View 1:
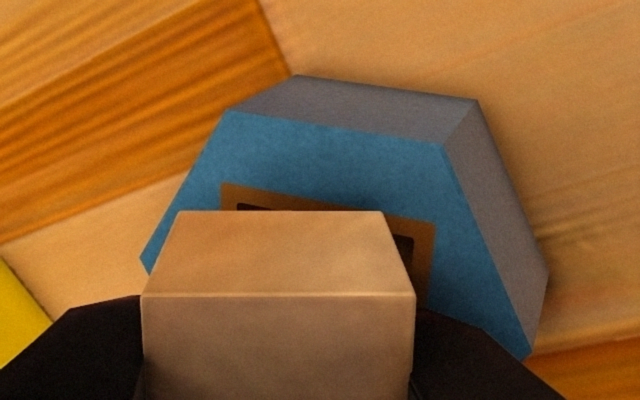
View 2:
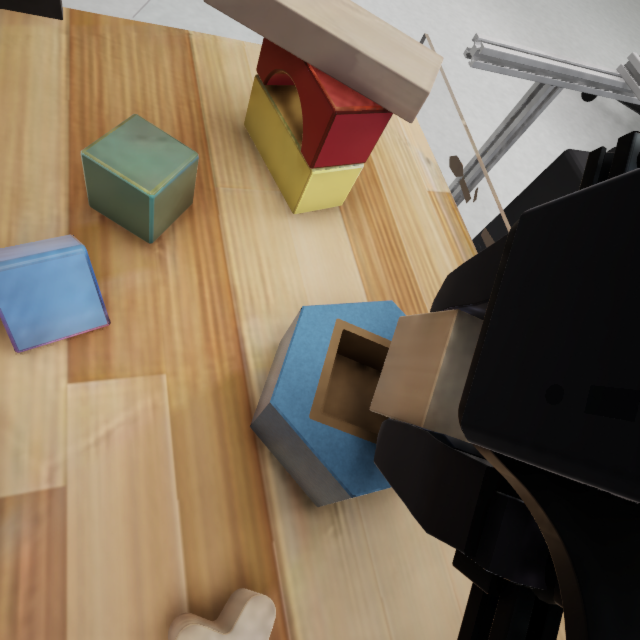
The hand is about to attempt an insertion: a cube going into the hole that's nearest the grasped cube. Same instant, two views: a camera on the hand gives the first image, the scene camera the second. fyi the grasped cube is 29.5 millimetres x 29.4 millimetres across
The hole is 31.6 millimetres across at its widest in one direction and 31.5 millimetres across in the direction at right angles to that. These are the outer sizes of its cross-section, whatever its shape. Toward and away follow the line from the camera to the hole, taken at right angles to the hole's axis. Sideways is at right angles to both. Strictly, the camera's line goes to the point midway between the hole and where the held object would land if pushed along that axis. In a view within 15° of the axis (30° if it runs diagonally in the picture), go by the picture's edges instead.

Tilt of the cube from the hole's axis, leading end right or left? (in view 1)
Left
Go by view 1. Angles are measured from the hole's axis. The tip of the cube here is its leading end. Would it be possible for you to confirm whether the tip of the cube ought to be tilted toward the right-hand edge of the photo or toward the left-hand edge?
It ought to be tilted toward the right-hand edge.
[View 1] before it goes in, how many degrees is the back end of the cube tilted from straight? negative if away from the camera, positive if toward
+18°
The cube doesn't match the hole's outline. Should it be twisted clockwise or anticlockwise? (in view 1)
clockwise
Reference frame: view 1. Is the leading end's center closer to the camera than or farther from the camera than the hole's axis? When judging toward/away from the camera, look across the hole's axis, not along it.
Closer
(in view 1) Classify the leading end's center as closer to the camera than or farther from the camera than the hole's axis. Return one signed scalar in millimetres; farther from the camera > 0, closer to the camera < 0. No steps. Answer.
-7.6
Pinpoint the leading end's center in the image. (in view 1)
[280, 303]
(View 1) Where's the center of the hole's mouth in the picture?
[317, 302]
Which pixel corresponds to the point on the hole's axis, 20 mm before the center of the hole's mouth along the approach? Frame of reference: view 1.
[269, 363]
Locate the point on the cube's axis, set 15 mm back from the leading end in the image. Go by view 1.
[280, 352]
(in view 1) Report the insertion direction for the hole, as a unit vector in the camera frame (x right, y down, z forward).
[0.36, -0.34, 0.87]
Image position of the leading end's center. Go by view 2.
[425, 378]
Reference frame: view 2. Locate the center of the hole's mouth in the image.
[375, 385]
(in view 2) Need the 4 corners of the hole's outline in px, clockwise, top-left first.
[343, 328], [422, 362], [410, 446], [320, 412]
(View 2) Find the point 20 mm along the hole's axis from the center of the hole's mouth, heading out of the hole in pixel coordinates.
[405, 363]
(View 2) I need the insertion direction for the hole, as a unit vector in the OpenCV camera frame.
[-0.33, 0.45, 0.83]
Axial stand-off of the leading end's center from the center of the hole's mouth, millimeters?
16.8 mm
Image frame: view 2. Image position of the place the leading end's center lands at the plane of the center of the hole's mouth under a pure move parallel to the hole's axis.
[398, 395]
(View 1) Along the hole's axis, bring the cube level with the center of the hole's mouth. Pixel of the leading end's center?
[320, 257]
